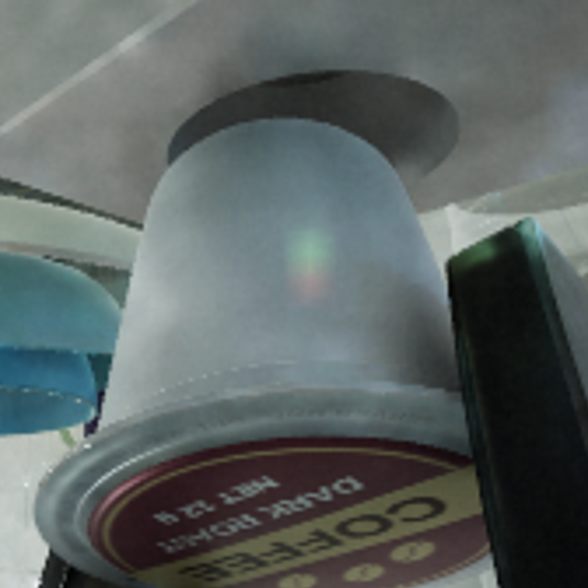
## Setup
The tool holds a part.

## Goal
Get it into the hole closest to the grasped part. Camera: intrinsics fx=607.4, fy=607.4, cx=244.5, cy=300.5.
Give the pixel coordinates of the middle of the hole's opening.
(310, 158)
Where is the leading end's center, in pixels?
(276, 225)
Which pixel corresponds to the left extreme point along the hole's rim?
(170, 173)
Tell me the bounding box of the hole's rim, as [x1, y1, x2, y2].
[166, 70, 460, 214]
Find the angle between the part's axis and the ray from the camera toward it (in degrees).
42°
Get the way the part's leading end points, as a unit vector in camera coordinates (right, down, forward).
[-0.02, -0.75, 0.66]
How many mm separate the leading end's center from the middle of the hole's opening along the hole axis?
8.7 mm
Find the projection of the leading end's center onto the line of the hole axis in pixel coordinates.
(315, 214)
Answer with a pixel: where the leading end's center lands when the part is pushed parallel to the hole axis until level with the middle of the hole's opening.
(272, 171)
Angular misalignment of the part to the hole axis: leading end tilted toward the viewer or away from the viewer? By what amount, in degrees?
Away, 27°
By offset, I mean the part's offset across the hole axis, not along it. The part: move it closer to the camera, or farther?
Closer
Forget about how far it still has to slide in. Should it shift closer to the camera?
Yes
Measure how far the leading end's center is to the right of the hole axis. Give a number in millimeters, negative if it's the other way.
-5.8
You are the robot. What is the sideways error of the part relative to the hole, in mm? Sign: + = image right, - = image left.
-5.8 mm
